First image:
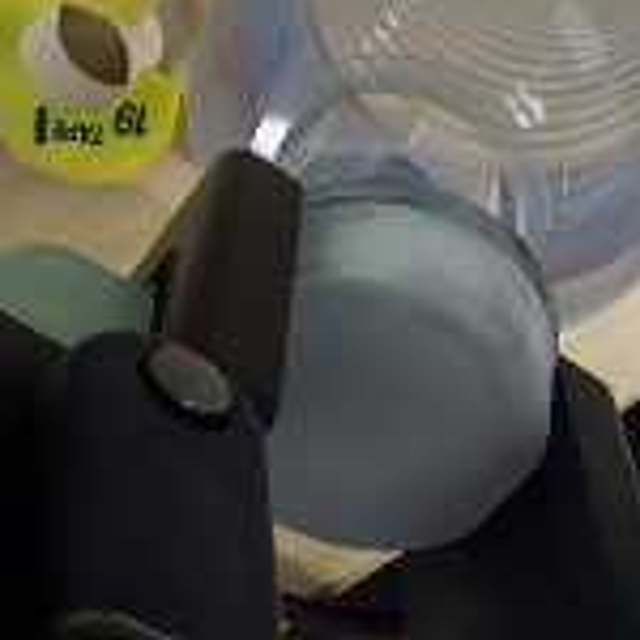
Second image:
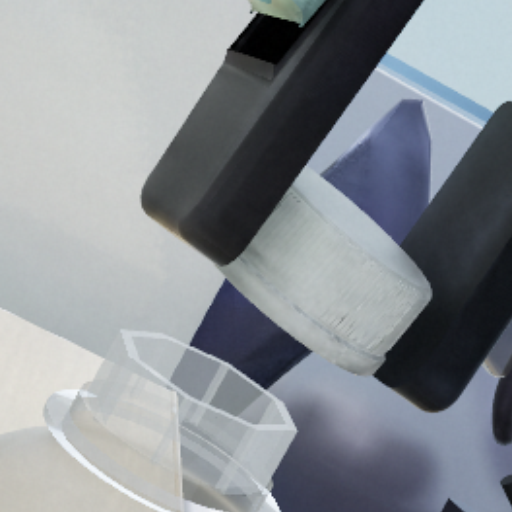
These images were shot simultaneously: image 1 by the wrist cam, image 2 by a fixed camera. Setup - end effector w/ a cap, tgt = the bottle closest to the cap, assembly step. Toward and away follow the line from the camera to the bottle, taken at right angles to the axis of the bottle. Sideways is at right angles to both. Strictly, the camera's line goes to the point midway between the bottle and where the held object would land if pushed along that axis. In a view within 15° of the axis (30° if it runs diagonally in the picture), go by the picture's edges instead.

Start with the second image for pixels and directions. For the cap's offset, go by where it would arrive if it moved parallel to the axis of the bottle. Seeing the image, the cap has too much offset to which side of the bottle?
The right
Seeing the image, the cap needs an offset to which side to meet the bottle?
The left
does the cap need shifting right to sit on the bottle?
no
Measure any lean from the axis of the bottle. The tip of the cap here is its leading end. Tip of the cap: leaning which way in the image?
Left
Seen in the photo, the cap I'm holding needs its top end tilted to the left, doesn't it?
Yes
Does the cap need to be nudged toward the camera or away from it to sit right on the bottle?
Toward it
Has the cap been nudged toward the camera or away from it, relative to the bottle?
Away from it
